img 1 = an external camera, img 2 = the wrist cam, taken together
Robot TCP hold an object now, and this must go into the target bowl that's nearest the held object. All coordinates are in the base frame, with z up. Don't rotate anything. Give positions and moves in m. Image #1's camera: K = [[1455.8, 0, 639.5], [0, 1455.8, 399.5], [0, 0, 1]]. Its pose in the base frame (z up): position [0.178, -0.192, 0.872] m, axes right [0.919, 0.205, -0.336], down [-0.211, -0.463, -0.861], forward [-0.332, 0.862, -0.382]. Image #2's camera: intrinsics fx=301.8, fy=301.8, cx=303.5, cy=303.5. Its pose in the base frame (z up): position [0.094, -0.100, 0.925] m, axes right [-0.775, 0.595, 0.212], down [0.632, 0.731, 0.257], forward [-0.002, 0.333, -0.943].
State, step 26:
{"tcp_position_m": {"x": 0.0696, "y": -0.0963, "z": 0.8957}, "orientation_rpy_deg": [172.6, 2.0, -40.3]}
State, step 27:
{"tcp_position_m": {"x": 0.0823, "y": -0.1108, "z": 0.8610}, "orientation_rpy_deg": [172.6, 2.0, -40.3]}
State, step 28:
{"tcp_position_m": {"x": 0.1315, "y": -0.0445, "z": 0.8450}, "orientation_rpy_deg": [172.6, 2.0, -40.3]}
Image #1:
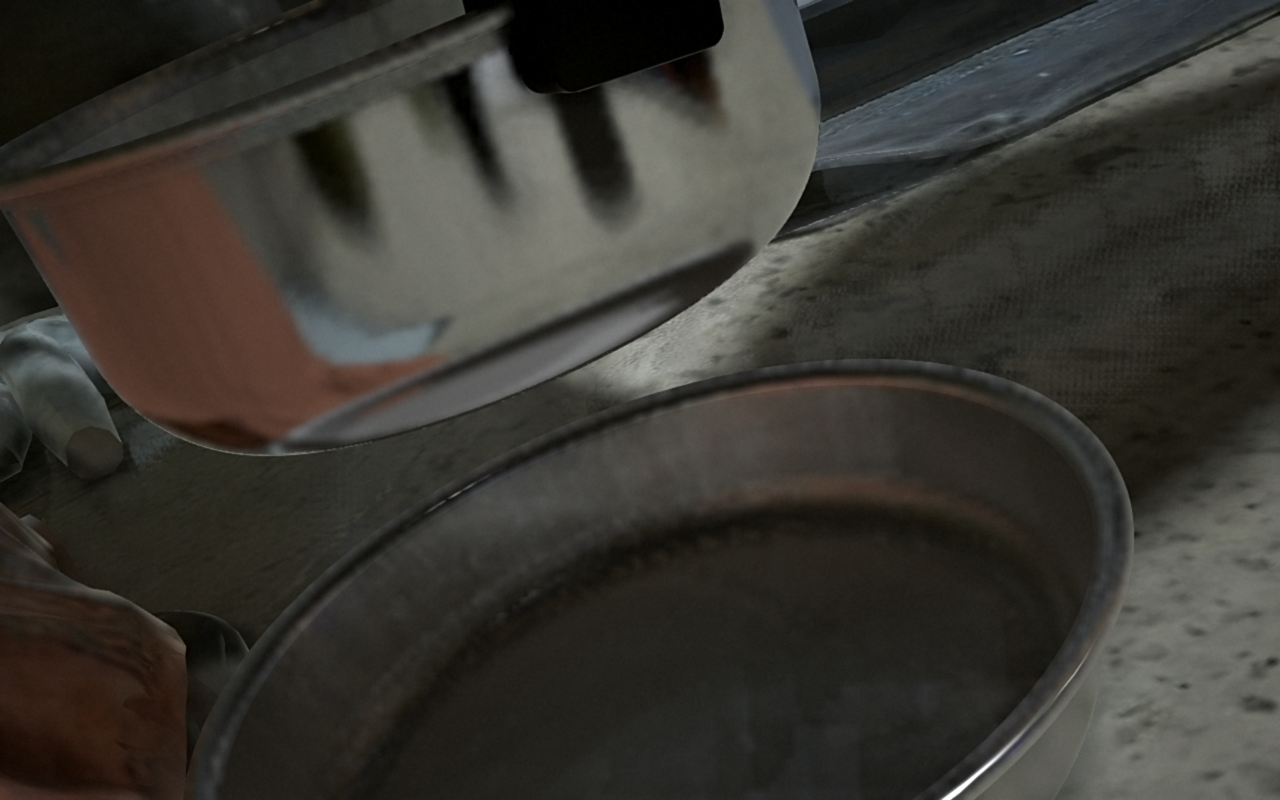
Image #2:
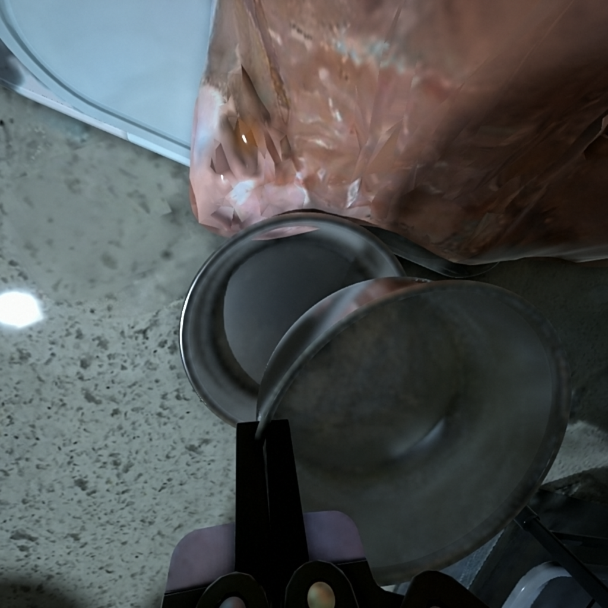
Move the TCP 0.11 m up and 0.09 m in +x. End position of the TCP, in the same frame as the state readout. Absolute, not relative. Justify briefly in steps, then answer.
Now at {"x": 0.1315, "y": -0.0445, "z": 0.8450}
Move by {"x": 0.0900, "y": 0.0000, "z": 0.1100}
x: 0.1315 + 0.0900 = 0.2215
y: -0.0445 + 0.0000 = -0.0445
z: 0.8450 + 0.1100 = 0.9550
Answer: {"x": 0.2215, "y": -0.0445, "z": 0.9550}
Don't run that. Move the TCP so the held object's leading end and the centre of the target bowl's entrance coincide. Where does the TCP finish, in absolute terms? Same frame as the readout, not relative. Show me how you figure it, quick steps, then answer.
Now at {"x": 0.1315, "y": -0.0445, "z": 0.8450}
Move by {"x": 0.0106, "y": -0.0189, "z": -0.0408}
x: 0.1315 + 0.0106 = 0.1421
y: -0.0445 - 0.0189 = -0.0634
z: 0.8450 - 0.0408 = 0.8042
Answer: {"x": 0.1421, "y": -0.0634, "z": 0.8042}
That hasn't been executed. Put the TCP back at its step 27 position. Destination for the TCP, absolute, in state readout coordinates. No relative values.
{"x": 0.0823, "y": -0.1108, "z": 0.8610}
